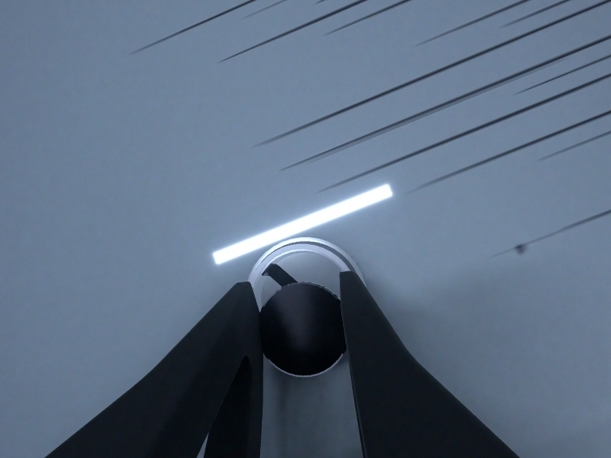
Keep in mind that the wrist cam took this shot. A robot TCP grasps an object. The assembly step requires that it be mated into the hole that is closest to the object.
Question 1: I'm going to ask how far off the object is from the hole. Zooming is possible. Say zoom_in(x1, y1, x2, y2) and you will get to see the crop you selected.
zoom_in(210, 210, 450, 450)
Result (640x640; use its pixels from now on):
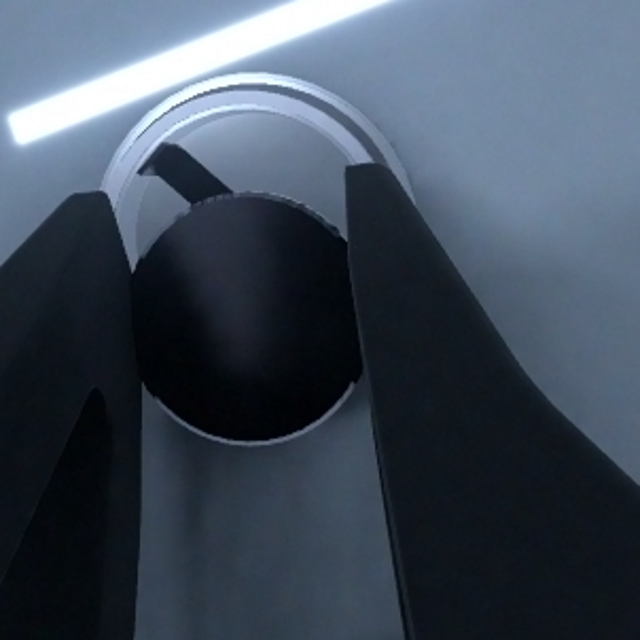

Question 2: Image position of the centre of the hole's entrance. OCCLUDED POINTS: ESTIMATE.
[244, 240]

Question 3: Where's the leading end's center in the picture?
[251, 312]

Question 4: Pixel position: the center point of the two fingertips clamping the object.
[238, 236]

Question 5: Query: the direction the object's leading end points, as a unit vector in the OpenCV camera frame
[0.11, 0.10, 0.99]

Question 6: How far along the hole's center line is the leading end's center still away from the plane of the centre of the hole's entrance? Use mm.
Unclear when looking along the axis: probably 0 to 6 mm. A side view would settle it.

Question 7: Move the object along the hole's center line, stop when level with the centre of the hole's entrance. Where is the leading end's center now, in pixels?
[254, 309]

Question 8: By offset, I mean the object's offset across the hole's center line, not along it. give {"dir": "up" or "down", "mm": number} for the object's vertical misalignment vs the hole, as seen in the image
{"dir": "down", "mm": 5.7}

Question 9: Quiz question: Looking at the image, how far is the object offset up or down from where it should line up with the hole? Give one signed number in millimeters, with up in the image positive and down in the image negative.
-5.7 mm

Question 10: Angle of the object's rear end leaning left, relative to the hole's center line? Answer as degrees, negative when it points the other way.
-1

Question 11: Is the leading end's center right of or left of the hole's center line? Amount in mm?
Right, 0.8 mm

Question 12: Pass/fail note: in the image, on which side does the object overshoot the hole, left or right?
Right
